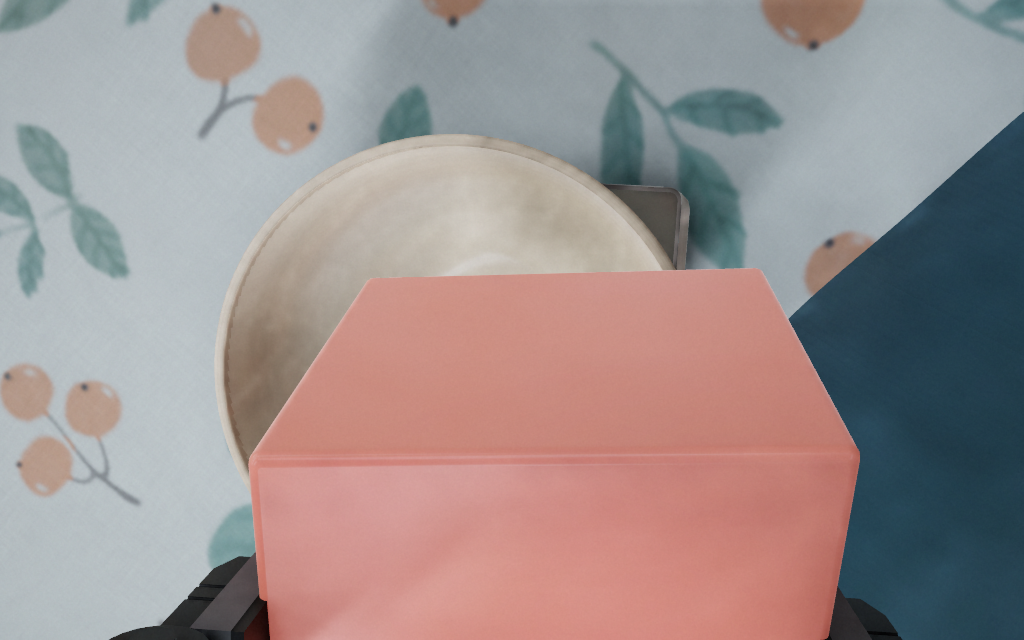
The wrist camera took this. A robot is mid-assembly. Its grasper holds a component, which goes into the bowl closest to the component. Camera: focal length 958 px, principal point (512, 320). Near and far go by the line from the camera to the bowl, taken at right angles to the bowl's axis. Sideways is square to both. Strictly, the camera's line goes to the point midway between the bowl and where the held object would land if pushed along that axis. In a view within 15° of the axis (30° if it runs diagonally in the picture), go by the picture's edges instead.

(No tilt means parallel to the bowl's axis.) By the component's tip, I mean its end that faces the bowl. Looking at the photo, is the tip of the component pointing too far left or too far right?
It's pointing too far left.
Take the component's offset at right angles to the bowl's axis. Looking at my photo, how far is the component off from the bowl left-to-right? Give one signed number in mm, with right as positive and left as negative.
+24.7 mm
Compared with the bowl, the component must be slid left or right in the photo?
Left
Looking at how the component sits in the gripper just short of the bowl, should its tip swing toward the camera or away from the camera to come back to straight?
Its tip should swing 8.2° away from the camera.
